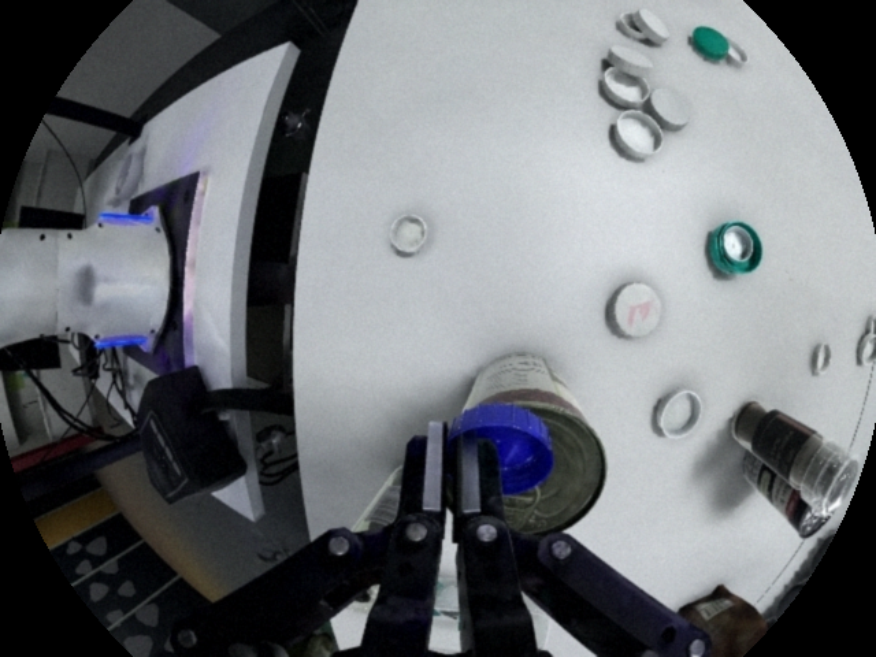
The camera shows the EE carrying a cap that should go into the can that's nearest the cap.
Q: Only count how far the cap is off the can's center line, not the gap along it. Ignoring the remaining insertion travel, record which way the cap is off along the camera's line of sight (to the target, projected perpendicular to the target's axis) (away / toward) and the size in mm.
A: Toward, 25.2 mm
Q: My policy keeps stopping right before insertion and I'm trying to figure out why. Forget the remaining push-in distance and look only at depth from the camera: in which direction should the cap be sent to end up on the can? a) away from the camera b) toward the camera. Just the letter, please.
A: a
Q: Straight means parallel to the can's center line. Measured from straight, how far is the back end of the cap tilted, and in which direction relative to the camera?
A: 19°, away from the camera
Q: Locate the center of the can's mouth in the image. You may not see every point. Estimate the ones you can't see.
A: (522, 483)
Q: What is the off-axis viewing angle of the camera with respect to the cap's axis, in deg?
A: 46°
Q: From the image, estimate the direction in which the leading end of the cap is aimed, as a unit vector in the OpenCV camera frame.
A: [0.22, -0.43, 0.87]
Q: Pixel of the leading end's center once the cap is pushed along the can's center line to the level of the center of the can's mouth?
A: (499, 431)
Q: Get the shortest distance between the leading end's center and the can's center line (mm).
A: 27.2 mm
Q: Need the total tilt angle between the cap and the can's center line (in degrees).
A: 19°
